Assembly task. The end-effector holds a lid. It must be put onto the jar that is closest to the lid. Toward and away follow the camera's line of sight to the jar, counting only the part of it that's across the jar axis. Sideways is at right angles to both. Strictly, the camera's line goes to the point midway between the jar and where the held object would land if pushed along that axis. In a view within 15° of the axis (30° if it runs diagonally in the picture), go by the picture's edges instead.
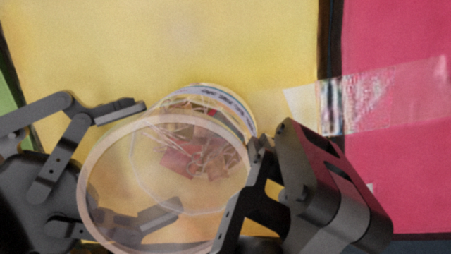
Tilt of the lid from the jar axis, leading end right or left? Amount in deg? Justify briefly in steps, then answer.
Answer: Leading end at (171, 187)
10 mm back along its center line: (172, 197)
If it were straight, that would be at (166, 196)
The difference has a component of 5.8 px right
At about 1.78 px/mm, that's 5.8 / 1.78 = 3.3 mm
Its rear end leans asin(3.3 / 10) = 19° that way, so its leading end points left
Final answer: left, 19 degrees
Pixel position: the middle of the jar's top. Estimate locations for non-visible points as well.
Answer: (189, 161)
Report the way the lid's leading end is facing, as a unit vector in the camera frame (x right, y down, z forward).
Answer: [-0.21, -0.36, 0.91]
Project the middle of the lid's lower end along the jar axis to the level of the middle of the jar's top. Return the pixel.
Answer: (187, 161)
